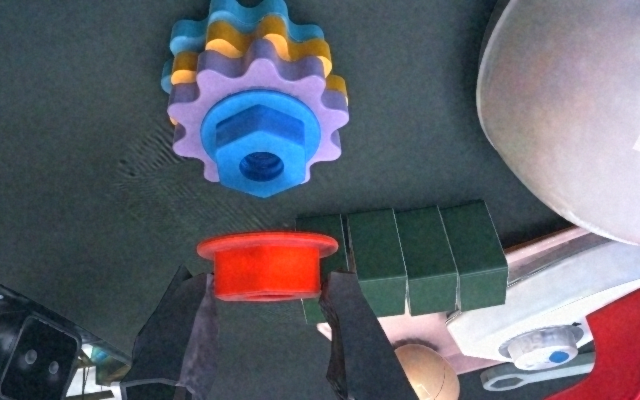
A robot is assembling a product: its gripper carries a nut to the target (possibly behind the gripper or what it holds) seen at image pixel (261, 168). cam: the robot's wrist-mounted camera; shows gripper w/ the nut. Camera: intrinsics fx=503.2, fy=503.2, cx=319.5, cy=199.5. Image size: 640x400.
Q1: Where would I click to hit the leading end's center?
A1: x=268, y=244
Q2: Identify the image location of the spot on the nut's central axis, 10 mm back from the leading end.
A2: x=269, y=284
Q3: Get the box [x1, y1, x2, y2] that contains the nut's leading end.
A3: [196, 229, 337, 255]
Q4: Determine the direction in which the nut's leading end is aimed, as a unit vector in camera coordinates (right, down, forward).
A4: [-0.04, -0.96, 0.26]
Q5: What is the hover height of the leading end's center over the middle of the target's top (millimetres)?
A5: 23.9 mm
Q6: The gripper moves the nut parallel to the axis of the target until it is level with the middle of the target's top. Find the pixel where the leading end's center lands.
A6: x=266, y=172
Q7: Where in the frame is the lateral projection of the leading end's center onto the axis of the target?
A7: x=262, y=239
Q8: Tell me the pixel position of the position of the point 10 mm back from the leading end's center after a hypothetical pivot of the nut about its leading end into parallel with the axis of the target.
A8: x=269, y=279
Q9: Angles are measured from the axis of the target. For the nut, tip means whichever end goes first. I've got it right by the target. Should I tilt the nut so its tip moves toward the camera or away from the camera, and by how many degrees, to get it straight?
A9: Tip away from the camera, 23.6°
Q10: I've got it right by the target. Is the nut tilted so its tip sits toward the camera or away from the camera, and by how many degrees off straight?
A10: Tip toward the camera, 23.6°
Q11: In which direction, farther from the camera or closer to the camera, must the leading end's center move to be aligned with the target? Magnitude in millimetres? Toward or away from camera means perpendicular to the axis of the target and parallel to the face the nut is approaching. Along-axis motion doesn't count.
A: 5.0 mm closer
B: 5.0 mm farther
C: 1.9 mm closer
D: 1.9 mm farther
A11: C
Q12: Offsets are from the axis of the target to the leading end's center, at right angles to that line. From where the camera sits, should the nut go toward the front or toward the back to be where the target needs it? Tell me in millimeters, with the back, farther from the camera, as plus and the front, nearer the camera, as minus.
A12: -1.9 mm
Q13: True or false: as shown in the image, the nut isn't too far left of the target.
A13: True
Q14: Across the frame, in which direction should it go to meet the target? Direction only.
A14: left
